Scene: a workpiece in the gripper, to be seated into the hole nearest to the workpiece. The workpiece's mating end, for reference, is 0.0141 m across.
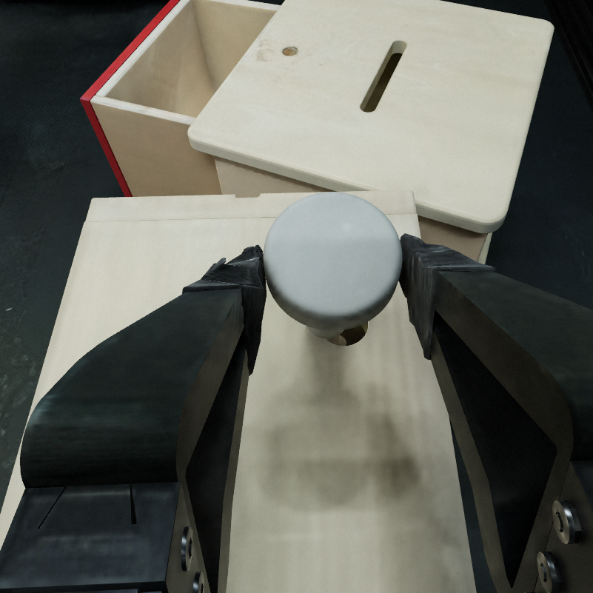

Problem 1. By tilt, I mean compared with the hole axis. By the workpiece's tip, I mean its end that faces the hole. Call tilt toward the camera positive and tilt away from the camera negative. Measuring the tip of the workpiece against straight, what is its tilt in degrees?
-11°
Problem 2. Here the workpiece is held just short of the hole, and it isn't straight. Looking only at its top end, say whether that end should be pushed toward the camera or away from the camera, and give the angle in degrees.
Away from the camera, 11°
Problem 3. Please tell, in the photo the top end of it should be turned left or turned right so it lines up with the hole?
left
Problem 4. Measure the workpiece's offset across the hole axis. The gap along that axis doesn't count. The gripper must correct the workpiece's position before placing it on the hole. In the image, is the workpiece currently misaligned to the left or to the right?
To the left
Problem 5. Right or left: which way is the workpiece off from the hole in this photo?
It's off to the left.
